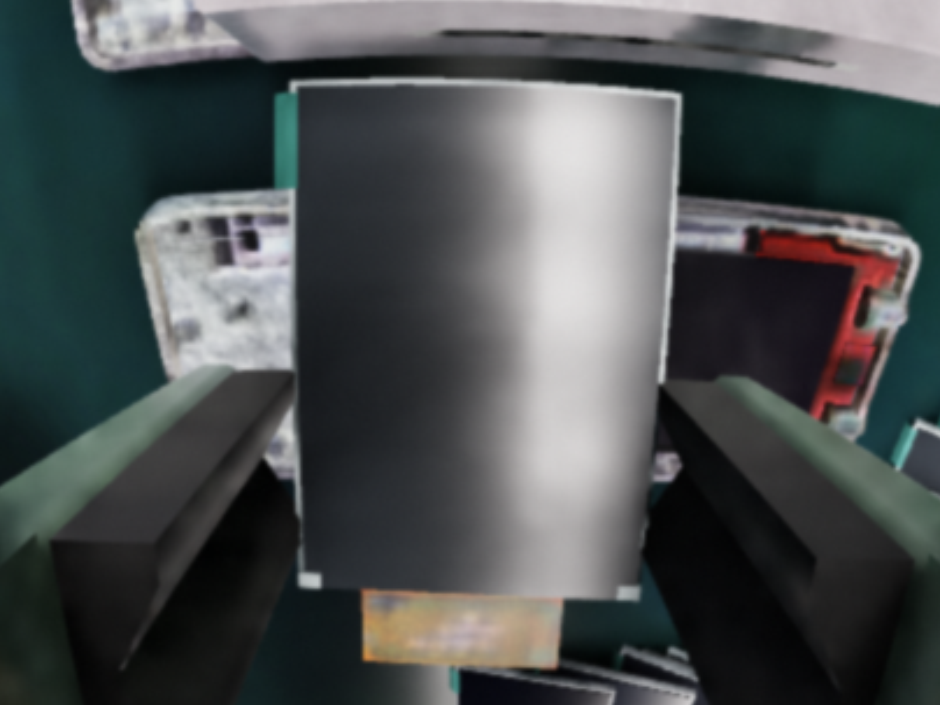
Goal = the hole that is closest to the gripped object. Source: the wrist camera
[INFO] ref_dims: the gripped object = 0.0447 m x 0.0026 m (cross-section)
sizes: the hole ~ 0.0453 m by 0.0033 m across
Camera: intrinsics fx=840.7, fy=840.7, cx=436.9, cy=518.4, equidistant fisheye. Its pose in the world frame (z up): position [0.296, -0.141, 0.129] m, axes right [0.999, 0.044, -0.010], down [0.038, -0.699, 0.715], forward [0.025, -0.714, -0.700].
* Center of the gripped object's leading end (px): (476, 78)
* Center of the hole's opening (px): (643, 41)
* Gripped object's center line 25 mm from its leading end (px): (473, 300)
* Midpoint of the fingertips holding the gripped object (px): (474, 456)
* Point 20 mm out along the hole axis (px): (641, 219)
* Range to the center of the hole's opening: 9.6 cm
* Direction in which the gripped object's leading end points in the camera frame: [0.01, -0.93, -0.36]
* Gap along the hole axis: 4.6 mm
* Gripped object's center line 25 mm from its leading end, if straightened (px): (476, 301)
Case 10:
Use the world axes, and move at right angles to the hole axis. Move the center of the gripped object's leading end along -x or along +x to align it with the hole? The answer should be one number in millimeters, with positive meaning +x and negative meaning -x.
+17.6
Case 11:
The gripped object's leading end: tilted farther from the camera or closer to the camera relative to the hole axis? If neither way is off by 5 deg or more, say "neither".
neither
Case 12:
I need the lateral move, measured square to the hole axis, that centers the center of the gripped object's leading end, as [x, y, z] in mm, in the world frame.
[17.6, 2.0, 2.3]
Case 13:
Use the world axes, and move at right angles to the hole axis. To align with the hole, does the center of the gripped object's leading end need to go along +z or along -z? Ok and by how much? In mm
2.3 mm +z
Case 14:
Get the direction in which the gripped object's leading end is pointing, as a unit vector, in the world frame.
[-0.03, 0.91, -0.41]
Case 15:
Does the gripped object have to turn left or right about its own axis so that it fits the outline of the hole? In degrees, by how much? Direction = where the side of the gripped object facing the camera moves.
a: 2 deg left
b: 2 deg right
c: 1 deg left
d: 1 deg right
b
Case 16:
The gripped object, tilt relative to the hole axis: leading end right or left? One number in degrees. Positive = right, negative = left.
+1
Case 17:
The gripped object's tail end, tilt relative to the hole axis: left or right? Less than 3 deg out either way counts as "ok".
ok
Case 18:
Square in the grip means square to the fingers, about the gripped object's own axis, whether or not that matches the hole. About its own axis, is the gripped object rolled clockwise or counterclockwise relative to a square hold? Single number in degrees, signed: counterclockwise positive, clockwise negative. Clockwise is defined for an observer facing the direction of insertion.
+2
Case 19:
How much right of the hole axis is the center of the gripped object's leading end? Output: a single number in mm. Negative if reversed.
-17.9
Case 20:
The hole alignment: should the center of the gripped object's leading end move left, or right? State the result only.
Right
